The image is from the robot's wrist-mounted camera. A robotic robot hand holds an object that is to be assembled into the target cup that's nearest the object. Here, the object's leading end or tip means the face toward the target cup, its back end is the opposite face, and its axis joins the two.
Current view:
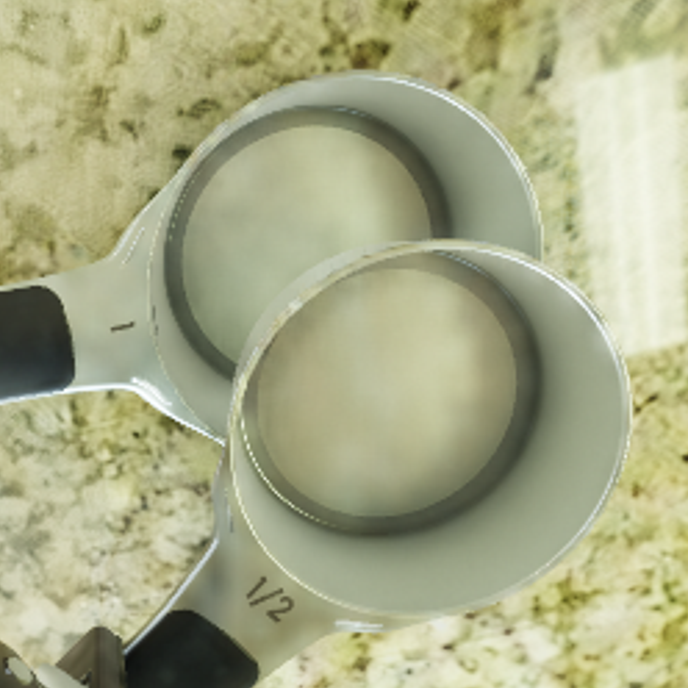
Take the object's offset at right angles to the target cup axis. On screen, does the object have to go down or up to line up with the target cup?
Up
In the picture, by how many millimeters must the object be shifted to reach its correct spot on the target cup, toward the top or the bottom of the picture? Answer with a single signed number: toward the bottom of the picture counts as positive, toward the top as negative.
-22.0 mm
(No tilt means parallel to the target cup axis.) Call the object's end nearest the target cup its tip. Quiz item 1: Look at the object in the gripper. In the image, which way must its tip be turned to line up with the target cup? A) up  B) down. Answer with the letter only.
A
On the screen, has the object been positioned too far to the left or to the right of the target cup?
It has been positioned too far to the right.
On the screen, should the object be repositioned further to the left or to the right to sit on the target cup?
It should be repositioned further to the left.
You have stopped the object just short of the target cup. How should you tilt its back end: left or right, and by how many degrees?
Right, 2°
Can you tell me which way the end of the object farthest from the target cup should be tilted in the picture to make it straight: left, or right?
Right
